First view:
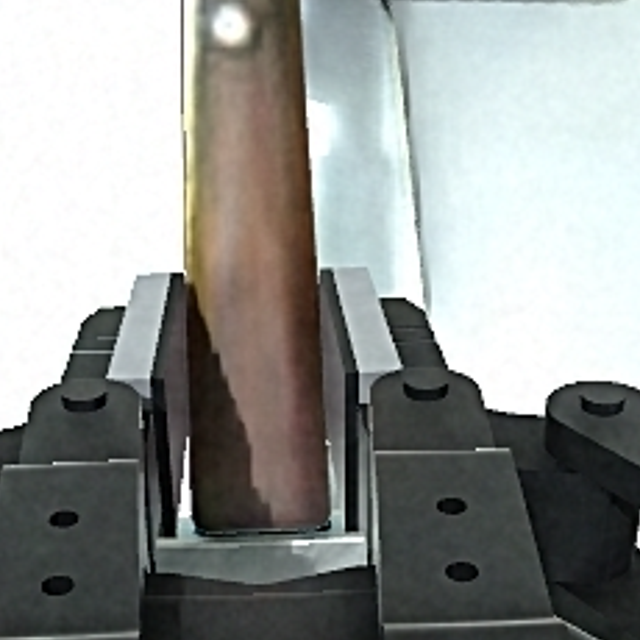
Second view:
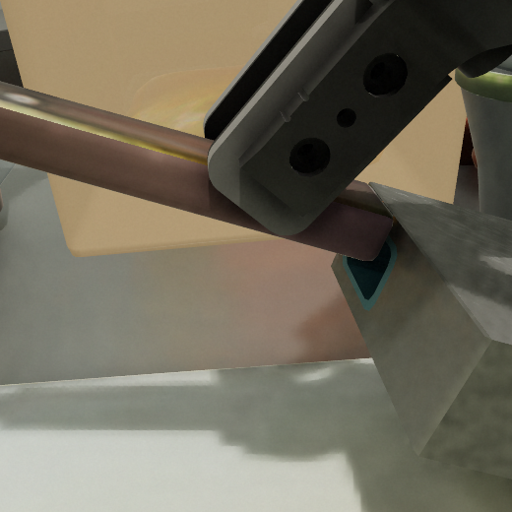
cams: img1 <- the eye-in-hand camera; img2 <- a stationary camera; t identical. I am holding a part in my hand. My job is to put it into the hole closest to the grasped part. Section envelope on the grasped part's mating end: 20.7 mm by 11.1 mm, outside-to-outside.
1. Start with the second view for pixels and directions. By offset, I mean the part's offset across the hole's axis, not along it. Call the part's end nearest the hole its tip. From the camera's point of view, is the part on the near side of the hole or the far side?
The near side.

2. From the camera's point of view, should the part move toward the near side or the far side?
Toward the far side.

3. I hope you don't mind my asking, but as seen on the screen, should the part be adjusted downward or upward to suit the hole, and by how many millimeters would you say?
Downward, 7.0 mm

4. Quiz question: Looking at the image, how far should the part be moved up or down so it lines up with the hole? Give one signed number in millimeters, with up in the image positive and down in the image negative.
-7.0 mm

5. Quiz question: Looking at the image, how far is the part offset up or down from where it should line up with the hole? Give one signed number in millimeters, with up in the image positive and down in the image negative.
+7.0 mm
